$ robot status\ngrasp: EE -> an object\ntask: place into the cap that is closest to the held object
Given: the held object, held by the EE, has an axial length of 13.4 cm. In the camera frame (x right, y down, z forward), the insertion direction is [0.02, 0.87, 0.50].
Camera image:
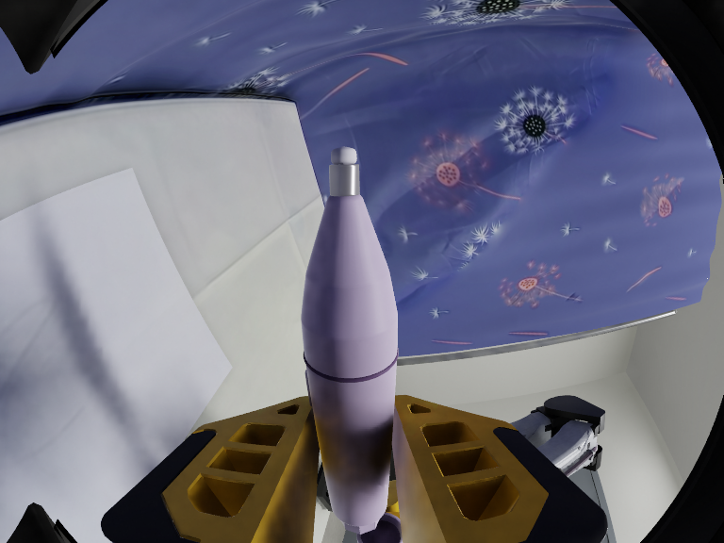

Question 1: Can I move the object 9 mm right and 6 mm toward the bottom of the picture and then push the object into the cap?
No. Tilt the object's tail end 9.7 degrees toward the bottom of the picture, pivoting on its leading end. Then make that move, and slide it straight in.

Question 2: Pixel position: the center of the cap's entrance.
[381, 532]

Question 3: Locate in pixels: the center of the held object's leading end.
[360, 517]

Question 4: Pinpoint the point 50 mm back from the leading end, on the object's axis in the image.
[356, 452]

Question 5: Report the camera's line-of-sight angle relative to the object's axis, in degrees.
24.6 degrees

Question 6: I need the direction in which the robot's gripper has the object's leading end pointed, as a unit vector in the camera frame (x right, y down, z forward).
[0.02, 0.94, 0.35]

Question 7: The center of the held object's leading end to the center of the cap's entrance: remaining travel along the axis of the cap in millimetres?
Hard to tell when looking along the axis: probably 0 to 15 mm. A look from the side would settle it.

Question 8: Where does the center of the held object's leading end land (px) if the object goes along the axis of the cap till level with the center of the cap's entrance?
[360, 521]
